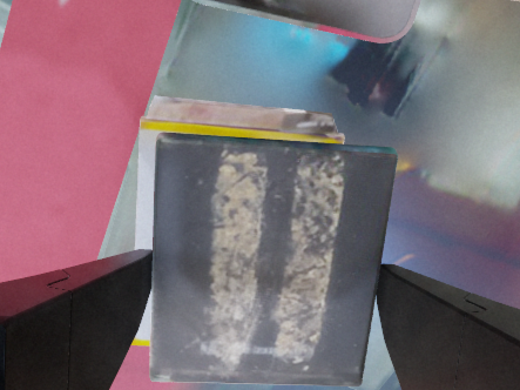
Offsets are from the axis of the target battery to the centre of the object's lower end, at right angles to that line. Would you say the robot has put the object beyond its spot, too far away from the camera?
No
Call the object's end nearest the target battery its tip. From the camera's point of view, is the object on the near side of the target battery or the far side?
The near side.
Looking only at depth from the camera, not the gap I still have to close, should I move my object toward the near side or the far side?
Toward the far side.
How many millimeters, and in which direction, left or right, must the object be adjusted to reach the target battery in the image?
10.7 mm, left
